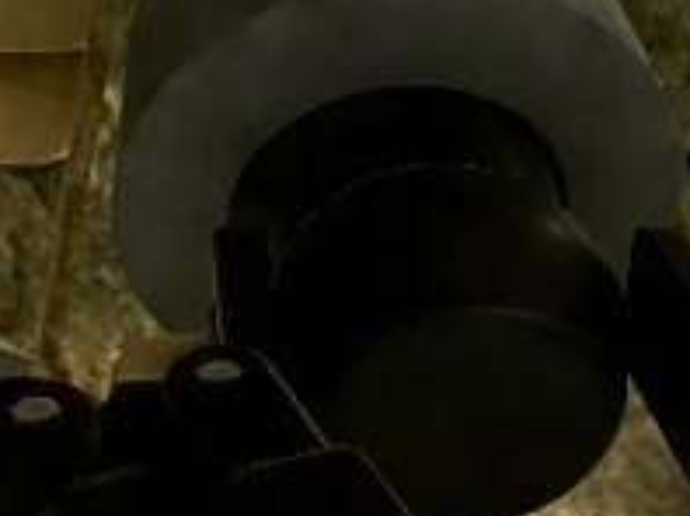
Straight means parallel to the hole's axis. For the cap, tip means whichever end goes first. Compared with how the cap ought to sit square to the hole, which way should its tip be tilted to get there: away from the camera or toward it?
Toward it

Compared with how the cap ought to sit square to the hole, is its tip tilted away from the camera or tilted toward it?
Away from the camera

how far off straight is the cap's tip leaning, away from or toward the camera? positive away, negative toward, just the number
+6°

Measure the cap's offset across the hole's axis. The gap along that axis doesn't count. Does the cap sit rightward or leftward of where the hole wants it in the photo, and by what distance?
Rightward, 3 mm

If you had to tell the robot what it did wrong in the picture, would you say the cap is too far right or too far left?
I'd say it's too far right.

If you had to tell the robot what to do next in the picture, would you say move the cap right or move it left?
I'd say move it left.
